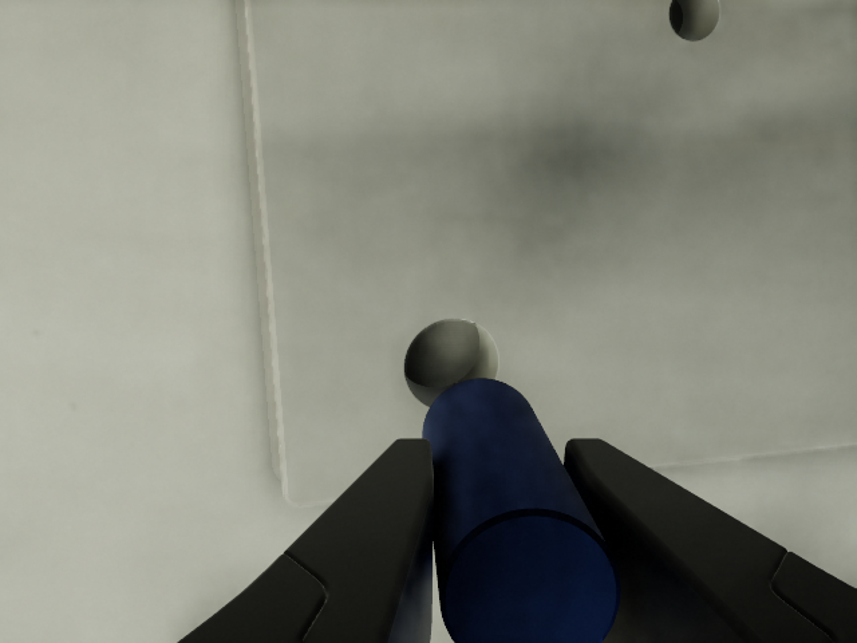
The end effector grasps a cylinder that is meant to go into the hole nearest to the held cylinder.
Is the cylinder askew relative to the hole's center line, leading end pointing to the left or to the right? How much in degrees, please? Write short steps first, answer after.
Leading end at x=479, y=433
30 mm back along its center line: x=505, y=515
If it were straight, that would be at x=544, y=528
The difference has a component of 38.7 px to the left
At about 8.77 px/mm, that's 38.7 / 8.77 = 4.4 mm
Its rear end leans asin(4.4 / 30) = 8° that way, so its leading end points to the right
=> Right, 8 degrees
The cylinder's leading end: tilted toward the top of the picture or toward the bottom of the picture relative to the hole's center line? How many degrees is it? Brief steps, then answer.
Leading end at x=479, y=433
30 mm back along its center line: x=505, y=515
If it were straight, that would be at x=544, y=528
The difference has a component of 15.0 px toward the top of the picture
At about 8.35 px/mm, that's 15.0 / 8.35 = 1.8 mm
Its rear end leans asin(1.8 / 30) = 3° that way, so its leading end points toward the bottom of the picture
=> Down, 3 degrees
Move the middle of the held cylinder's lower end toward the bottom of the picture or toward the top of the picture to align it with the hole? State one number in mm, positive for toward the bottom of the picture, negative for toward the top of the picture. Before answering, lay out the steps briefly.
Leading end at x=479, y=433, hole at x=451, y=365
Gap along the axis ≈ 33.2 mm
Pushed straight in, it lands at x=434, y=367
Its miss has a component of 1.2 px toward the bottom of the picture
Scale that way ≈ 5.45 px/mm
Offset = 1.2 / 5.45 = 0.2 mm
=> -0.2
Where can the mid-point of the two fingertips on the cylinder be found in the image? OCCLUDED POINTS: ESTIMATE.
x=484, y=480
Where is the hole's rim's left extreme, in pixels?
x=404, y=368
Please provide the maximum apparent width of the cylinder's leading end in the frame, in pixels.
116 px
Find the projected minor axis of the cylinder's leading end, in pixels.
110 px
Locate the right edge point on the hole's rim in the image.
x=498, y=362
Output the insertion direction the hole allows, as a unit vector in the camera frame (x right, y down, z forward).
[-0.19, -0.23, 0.95]
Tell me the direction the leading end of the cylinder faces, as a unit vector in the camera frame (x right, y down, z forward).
[-0.04, -0.18, 0.98]
